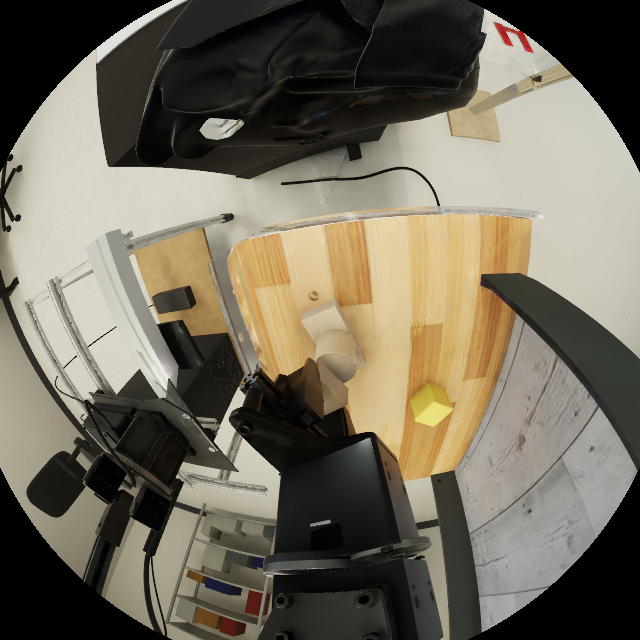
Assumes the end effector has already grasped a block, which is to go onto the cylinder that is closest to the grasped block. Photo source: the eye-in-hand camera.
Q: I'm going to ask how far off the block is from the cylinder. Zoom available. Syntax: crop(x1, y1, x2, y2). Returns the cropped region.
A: crop(270, 310, 400, 440)
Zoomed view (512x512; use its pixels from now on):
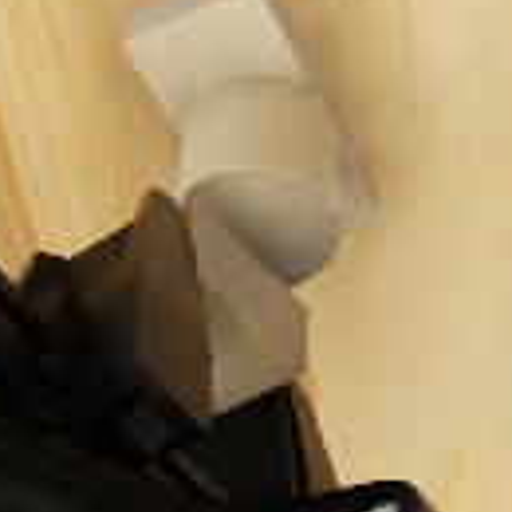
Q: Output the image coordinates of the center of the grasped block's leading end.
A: x=185, y=296
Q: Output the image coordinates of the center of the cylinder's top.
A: x=255, y=233
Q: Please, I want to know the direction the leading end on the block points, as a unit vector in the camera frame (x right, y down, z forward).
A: [0.11, -0.47, 0.88]
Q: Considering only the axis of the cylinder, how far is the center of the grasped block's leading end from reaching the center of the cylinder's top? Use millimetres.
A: 11.0 mm
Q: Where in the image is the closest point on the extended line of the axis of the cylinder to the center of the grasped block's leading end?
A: x=253, y=276
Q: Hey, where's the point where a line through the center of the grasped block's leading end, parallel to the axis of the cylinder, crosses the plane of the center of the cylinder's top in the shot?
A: x=191, y=253
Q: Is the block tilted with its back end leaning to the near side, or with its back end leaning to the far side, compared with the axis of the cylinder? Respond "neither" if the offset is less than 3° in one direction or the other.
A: neither
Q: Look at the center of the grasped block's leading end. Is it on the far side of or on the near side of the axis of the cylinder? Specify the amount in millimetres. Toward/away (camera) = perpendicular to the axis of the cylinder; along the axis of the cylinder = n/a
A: far side, 5.9 mm
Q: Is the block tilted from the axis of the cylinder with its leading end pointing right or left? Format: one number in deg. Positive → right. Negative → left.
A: 2
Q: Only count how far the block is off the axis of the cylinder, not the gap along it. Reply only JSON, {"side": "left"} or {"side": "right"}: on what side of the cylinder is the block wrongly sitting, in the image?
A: {"side": "left"}
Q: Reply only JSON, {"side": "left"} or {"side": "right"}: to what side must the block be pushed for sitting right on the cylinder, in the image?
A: {"side": "right"}
